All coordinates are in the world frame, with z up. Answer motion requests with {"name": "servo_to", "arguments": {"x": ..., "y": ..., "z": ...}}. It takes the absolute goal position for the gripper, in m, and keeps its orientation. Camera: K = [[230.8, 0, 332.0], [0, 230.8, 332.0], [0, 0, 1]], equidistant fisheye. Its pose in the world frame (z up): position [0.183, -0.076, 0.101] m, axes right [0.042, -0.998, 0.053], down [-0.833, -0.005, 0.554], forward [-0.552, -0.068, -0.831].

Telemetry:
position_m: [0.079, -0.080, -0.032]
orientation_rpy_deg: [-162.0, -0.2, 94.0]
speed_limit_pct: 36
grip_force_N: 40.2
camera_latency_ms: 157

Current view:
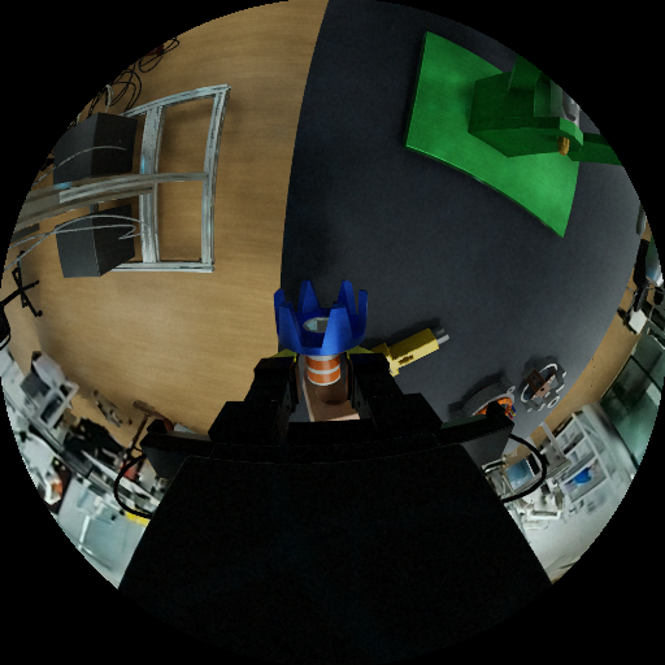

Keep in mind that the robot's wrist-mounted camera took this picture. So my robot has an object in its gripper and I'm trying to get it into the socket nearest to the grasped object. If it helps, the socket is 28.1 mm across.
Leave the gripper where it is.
{"name": "servo_to", "arguments": {"x": 0.079, "y": -0.080, "z": -0.032}}
